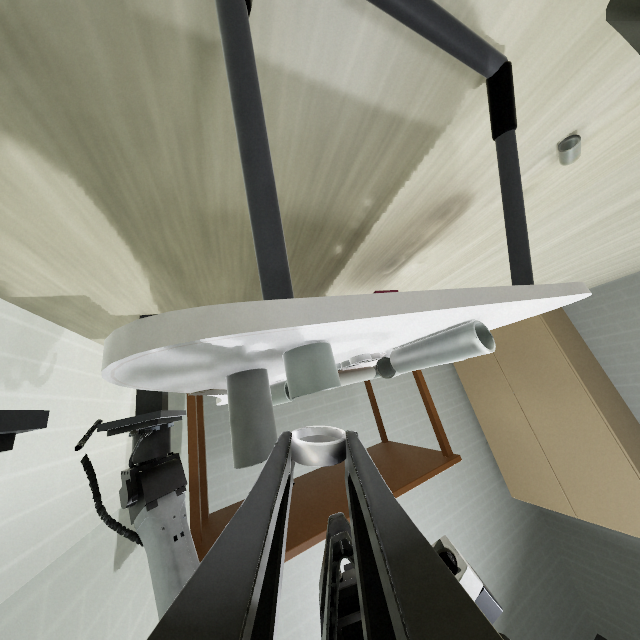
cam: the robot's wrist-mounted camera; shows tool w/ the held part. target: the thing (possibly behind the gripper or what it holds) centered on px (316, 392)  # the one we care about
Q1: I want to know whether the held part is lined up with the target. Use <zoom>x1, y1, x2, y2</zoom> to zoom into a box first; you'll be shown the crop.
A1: <zoom>240, 380, 350, 490</zoom>
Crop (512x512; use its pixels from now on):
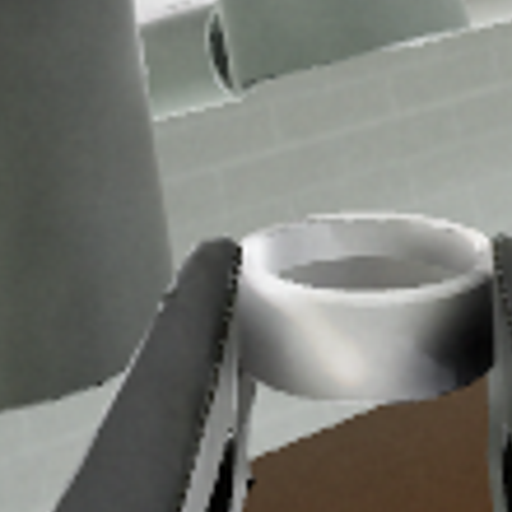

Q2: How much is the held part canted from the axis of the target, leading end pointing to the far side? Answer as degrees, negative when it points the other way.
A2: -7

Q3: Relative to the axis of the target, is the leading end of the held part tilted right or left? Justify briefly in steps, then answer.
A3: Leading end at [366, 249]
10 mm back along its center line: [366, 365]
If it were straight, that would be at [390, 366]
The difference has a component of 24.2 px left
At about 10.72 px/mm, that's 24.2 / 10.72 = 2.3 mm
Its tail end leans asin(2.3 / 10) = 13° that way, so its leading end points right
Answer: Right

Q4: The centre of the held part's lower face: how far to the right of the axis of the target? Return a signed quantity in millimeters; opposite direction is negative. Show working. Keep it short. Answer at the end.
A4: Leading end at [366, 249], target at [354, 58]
Gap along the axis ≈ 17.4 mm
Pushed straight on, it lands at [327, 65]
Its miss has a component of 27.4 px left
Scale that way ≈ 9.62 px/mm
Offset = 27.4 / 9.62 = 2.8 mm
Answer: -2.8
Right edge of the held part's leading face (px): [500, 247]
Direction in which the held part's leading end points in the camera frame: [0.00, -0.98, 0.22]
